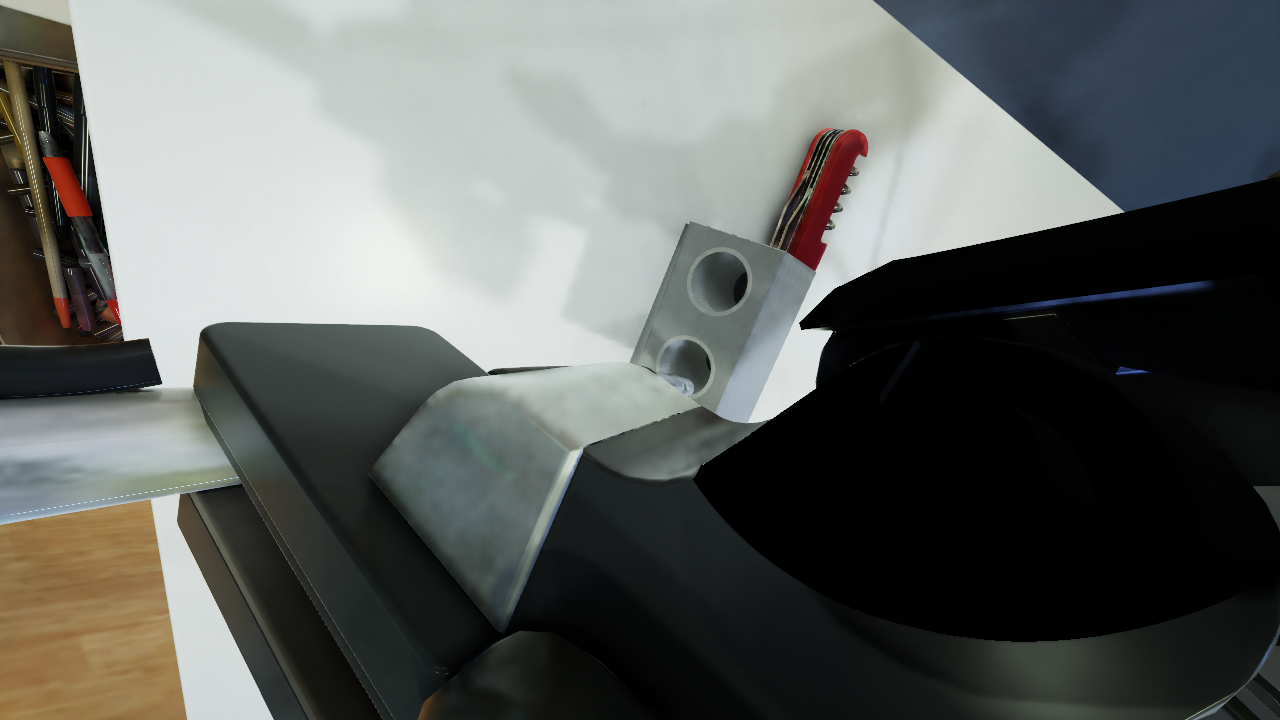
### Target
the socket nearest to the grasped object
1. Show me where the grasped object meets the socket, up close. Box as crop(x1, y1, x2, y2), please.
crop(580, 280, 750, 450)
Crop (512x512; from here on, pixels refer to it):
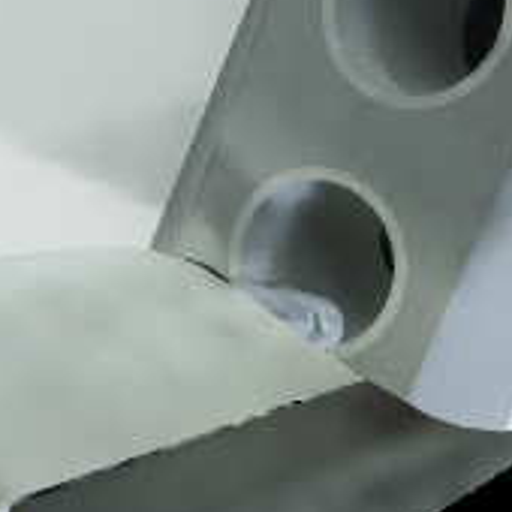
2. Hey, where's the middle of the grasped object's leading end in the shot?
(321, 323)
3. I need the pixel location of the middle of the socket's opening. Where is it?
(314, 264)
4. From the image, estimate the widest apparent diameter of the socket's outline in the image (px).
169 px
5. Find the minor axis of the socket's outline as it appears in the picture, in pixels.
153 px
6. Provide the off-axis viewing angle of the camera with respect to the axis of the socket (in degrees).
25.1 degrees
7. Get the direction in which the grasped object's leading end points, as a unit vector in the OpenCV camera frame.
[0.59, 0.00, 0.81]
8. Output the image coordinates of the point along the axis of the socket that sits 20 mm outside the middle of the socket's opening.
(197, 286)
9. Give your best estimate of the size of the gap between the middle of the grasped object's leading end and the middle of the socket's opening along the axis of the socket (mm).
0.8 mm
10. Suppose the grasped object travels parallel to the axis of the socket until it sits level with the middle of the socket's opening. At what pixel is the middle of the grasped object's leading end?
(325, 322)
